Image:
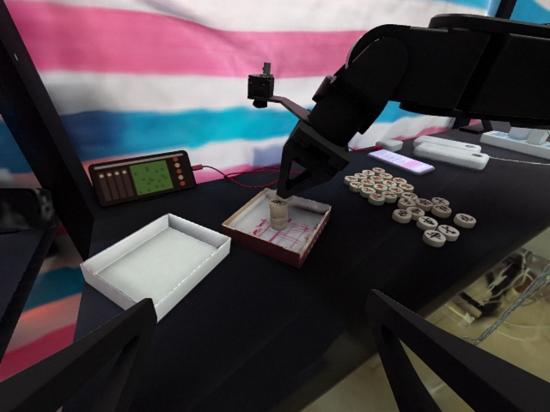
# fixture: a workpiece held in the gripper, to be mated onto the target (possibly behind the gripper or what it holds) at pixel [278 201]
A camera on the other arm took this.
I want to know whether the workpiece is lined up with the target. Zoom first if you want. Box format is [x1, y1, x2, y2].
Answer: [220, 140, 320, 240]
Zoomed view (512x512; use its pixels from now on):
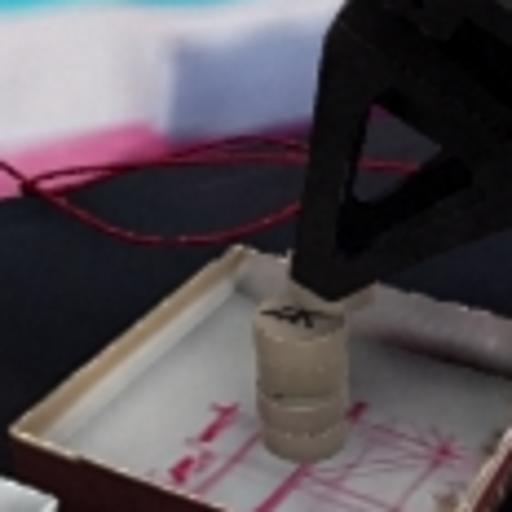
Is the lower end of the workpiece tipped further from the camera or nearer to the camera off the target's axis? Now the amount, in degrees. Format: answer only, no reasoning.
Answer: 0 degrees
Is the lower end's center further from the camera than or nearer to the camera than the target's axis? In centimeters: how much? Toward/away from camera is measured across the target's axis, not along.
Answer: Hard to tell from this view: probably between 0.20 cm nearer and 0.90 cm further. A closer look or another angle would help.
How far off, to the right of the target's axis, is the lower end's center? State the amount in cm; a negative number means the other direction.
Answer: 0.88
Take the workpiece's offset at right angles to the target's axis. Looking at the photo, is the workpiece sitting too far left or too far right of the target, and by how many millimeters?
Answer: Too far right, 8.8 mm
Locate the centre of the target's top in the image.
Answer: (300, 315)
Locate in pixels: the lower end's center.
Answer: (332, 290)
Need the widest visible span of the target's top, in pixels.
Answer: 94
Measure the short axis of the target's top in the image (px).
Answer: 49
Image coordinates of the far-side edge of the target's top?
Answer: (301, 291)
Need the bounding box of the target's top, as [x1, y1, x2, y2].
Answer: [253, 291, 346, 340]
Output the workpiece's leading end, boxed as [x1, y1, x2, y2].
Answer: [285, 266, 379, 315]
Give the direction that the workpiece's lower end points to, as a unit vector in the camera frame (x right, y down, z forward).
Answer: [-0.02, 0.84, 0.55]
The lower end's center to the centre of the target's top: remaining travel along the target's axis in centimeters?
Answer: 0.61 cm
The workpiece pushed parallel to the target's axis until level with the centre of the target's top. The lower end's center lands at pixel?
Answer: (331, 308)
